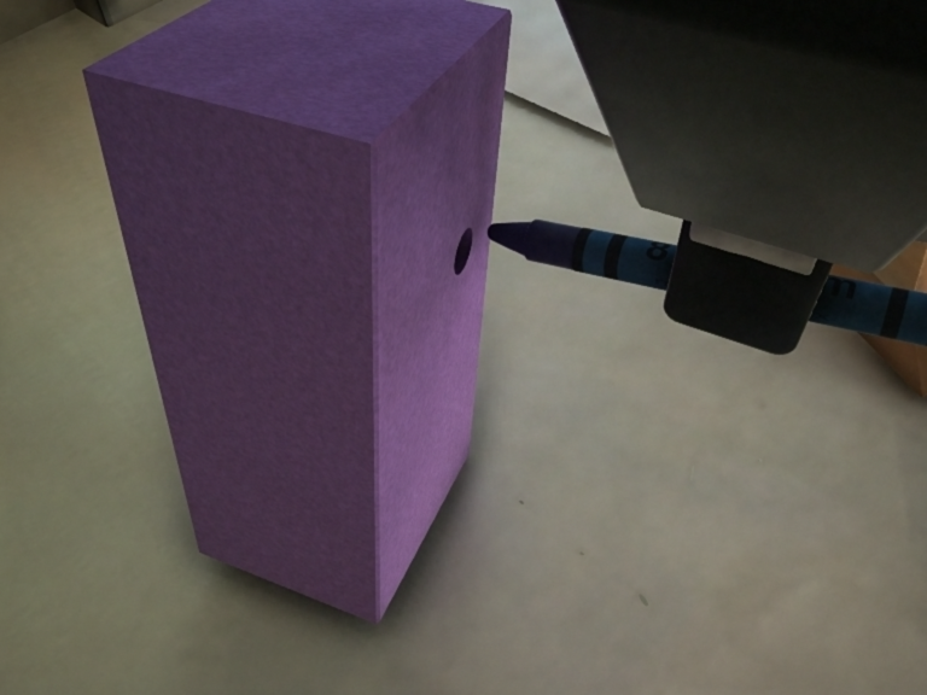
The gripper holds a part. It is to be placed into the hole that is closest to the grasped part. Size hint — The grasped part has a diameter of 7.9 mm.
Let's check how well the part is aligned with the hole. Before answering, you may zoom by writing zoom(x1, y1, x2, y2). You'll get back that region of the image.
zoom(390, 100, 630, 340)
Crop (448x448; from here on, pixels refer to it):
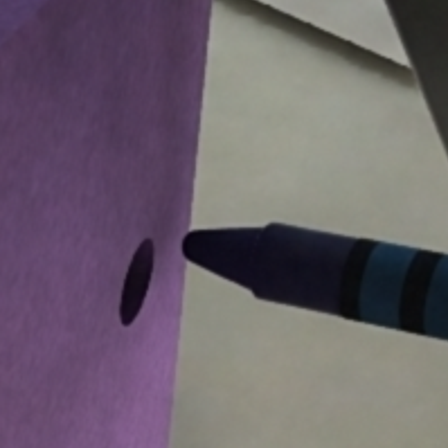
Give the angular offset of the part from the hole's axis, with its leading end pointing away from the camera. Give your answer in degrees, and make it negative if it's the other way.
10
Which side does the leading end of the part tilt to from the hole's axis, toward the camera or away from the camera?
Away
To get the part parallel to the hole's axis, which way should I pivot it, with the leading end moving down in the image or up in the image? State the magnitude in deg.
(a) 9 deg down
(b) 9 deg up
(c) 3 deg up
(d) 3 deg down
c
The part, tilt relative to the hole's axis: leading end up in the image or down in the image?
Down
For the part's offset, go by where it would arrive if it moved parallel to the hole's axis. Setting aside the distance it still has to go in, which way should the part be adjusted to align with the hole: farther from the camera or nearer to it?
Nearer
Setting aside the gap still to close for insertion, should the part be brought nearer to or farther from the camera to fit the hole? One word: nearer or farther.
nearer
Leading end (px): (183, 243)
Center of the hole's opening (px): (137, 282)
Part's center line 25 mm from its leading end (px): (419, 291)
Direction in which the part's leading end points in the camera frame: [-0.88, -0.24, 0.41]
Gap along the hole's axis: 3 mm
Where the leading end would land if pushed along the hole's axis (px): (159, 237)
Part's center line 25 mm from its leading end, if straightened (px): (423, 309)
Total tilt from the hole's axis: 10 deg
